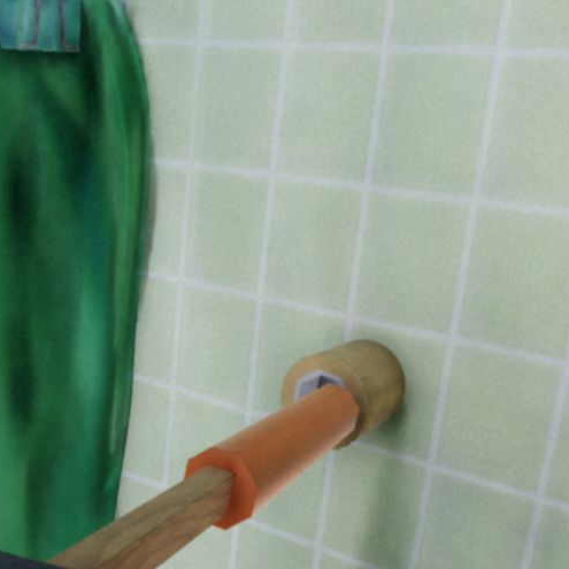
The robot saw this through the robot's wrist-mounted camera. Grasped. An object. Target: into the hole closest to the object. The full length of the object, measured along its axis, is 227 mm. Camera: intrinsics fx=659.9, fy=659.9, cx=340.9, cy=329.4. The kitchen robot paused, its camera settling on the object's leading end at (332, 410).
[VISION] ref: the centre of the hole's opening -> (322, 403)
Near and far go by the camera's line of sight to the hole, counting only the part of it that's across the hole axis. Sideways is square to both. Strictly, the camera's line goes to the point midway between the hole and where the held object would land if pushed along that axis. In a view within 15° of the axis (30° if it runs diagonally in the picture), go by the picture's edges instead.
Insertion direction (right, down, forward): [0.44, -0.13, 0.89]
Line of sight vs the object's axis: 22°
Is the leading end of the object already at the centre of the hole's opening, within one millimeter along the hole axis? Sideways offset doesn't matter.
No
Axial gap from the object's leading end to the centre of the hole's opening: 9.4 mm
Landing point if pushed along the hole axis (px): (345, 403)
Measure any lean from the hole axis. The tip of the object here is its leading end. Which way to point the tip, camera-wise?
Toward the camera.
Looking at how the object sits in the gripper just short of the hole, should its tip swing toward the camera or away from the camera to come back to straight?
Its tip should swing 9° toward the camera.
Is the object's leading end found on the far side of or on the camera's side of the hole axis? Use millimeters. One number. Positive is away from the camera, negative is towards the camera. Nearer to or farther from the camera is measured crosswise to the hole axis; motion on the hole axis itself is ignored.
-7.7
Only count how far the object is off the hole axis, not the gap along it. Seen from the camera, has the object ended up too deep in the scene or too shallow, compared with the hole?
Too shallow
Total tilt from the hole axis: 9°
